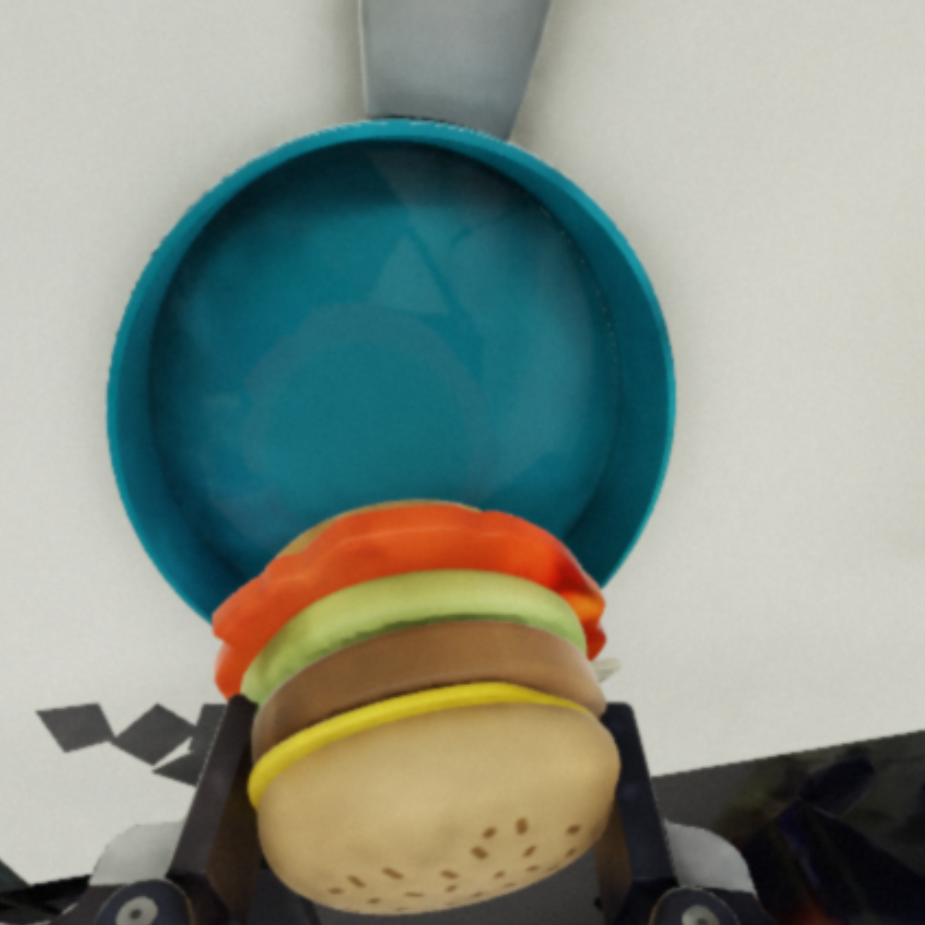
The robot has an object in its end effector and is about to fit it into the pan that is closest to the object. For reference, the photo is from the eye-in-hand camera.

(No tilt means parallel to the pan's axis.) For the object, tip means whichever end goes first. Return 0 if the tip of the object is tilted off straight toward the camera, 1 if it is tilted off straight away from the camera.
0
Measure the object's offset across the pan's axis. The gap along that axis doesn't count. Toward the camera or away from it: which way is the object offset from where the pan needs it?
Away
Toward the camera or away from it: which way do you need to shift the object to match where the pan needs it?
Toward
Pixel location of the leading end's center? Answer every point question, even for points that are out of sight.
[398, 597]
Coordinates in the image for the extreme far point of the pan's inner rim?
[451, 673]
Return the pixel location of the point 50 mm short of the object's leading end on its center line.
[441, 814]
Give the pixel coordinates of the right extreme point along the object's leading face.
[529, 568]
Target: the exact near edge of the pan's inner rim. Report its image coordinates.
[340, 140]
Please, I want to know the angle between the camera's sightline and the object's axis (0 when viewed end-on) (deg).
53°
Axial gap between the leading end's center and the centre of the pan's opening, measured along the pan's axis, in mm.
11.1 mm
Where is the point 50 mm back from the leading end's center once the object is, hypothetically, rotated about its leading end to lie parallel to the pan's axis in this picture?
[436, 783]
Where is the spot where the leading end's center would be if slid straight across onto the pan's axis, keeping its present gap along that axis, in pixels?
[421, 523]
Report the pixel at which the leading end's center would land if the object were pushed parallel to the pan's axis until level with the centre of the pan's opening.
[392, 567]
